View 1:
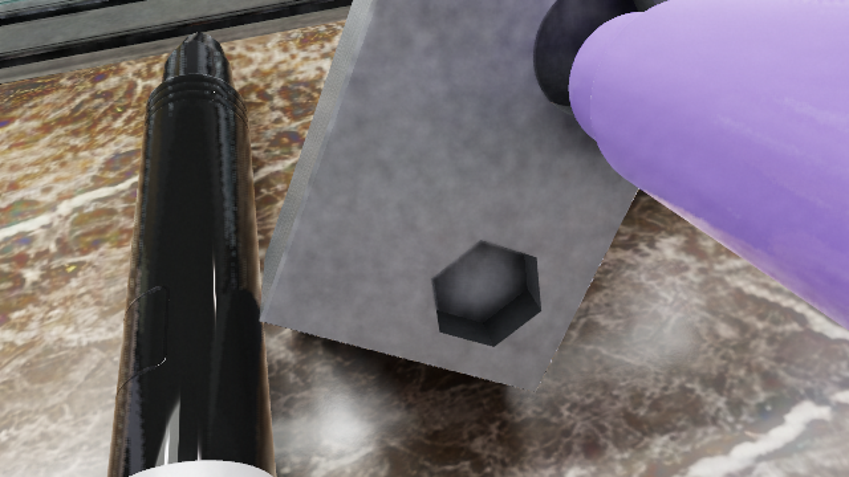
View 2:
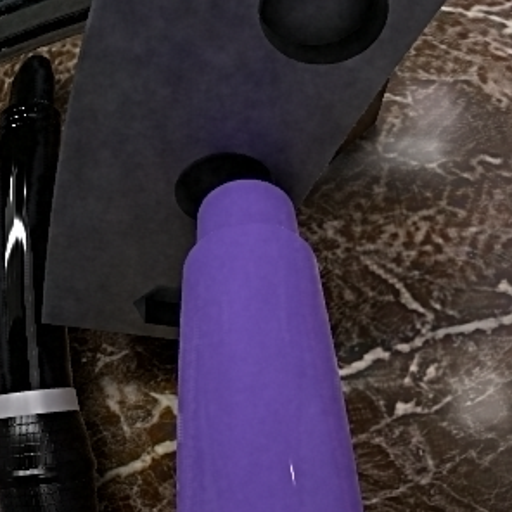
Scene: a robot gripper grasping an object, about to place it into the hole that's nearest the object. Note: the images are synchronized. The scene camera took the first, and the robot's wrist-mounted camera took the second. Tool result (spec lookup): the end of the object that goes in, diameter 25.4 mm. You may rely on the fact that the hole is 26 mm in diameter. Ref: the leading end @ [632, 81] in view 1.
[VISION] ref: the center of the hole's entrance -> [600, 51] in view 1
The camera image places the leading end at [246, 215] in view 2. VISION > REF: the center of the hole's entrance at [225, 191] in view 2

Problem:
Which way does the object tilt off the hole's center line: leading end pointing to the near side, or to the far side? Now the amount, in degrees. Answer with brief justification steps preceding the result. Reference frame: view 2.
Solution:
If it were straight, the object would be seen about 44° from end-on
It's seen about 40° from end-on
Its back end leans 44 - 40 = 4° to the near side, so its leading end points to the far side
Answer: far side, 4°
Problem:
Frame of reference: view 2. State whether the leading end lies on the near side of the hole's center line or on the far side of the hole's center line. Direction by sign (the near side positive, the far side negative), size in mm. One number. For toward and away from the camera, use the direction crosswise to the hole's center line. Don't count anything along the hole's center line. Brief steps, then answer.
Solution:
View 2: leading end at [246, 215], hole at [225, 191]
View 1: leading end at [632, 81], hole at [600, 51]
Let g be the gap along the axis, d the offset away from view 2's camera, and s the offset to the right in view 2
s ≈ 4.9 mm
In view 2 it looks 6.7 mm out along the axis: 0.66 g + 0.75 d - 0.02 s = 6.7
In view 1 it looks 2.8 mm across the axis (down is positive): 0.9 d - 0.43 s = 2.8
Solving: g = 4.1 mm, d = 5.5 mm
Answer: -5.5
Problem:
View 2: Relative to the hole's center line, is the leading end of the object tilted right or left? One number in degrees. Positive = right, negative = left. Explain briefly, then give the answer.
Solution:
Leading end at [246, 215]
50 mm back along its center line: [258, 378]
If it were straight, that would be at [263, 386]
The difference has a component of 4.5 px left
At about 4.91 px/mm, that's 4.5 / 4.91 = 0.9 mm
Its back end leans asin(0.9 / 50) = 1° that way, so its leading end points right
Answer: 1
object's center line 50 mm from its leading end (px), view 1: [790, 132]
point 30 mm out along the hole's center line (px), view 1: [673, 82]
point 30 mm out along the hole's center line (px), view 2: [230, 281]
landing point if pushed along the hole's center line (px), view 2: [245, 205]
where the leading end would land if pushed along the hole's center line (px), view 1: [623, 77]
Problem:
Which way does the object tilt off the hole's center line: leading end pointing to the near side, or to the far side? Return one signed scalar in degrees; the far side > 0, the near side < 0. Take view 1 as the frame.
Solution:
3
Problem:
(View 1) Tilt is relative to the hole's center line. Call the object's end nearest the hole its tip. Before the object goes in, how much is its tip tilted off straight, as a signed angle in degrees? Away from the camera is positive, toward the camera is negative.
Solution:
+3°
